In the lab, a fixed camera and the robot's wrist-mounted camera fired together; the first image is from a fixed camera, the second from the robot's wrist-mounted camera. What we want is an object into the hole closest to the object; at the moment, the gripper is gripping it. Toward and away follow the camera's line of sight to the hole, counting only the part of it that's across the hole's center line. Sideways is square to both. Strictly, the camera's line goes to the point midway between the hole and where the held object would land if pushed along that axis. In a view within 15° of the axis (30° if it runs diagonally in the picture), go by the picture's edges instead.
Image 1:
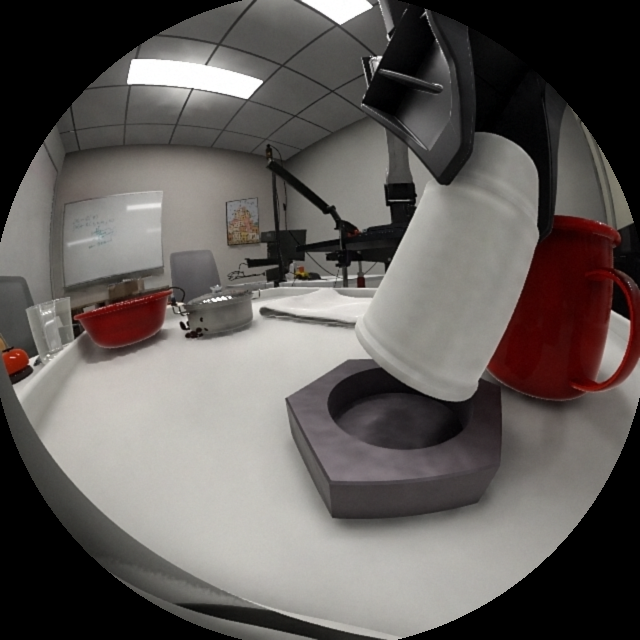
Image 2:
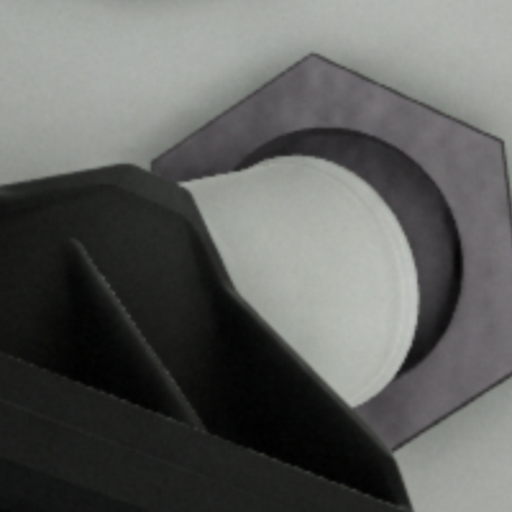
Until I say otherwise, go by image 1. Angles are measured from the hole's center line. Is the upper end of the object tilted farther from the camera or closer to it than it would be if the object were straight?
closer
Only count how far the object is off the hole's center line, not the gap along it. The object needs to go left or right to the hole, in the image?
Left
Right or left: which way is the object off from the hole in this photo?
It's off to the right.
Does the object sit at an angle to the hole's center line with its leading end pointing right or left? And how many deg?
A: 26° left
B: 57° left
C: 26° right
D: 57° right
A
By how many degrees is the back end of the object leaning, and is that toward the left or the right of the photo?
26°, toward the right.
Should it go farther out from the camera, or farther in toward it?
Farther in toward the camera, 3.4 mm.
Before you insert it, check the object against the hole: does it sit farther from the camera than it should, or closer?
Farther
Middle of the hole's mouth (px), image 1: (401, 397)
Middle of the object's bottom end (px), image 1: (417, 353)
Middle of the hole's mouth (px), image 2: (328, 256)
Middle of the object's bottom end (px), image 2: (304, 281)
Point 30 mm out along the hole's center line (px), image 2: (310, 253)
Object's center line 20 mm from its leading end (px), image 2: (243, 294)
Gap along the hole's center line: 14.9 mm
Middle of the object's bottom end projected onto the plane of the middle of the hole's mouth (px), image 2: (313, 280)
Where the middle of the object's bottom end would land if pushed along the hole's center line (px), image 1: (414, 392)
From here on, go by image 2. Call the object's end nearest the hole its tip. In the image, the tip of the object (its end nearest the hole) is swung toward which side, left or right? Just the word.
right
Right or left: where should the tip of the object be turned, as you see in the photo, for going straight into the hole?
left
